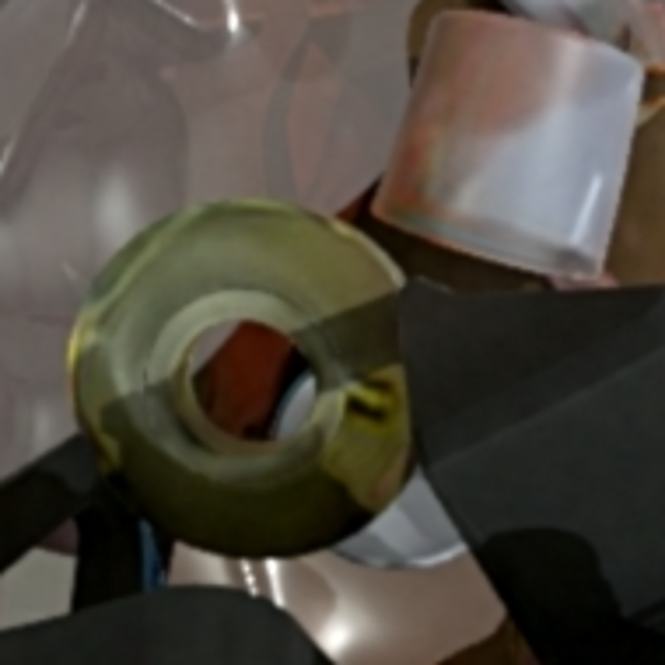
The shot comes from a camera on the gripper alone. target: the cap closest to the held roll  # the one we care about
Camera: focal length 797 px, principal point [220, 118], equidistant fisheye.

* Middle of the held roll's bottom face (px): [256, 377]
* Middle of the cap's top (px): [388, 463]
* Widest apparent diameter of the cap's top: 248 px
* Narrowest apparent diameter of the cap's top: 223 px
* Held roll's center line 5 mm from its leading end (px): [248, 383]
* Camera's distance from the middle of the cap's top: 14.2 cm
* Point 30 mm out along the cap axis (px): [347, 544]
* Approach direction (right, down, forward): [0.38, 0.02, 0.93]
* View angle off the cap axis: 25.1°
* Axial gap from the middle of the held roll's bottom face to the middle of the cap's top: 10.9 mm
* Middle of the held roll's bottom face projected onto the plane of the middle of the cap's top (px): [277, 359]
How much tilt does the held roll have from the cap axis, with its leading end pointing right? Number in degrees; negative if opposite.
-6.7
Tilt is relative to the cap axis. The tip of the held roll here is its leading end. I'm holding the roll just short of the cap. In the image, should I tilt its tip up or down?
Up
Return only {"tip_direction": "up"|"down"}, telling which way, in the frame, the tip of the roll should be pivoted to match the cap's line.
{"tip_direction": "up"}
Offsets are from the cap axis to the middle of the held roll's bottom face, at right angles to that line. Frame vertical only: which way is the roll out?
Toward the top
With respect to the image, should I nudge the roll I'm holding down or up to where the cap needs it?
down
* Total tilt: 8.0°
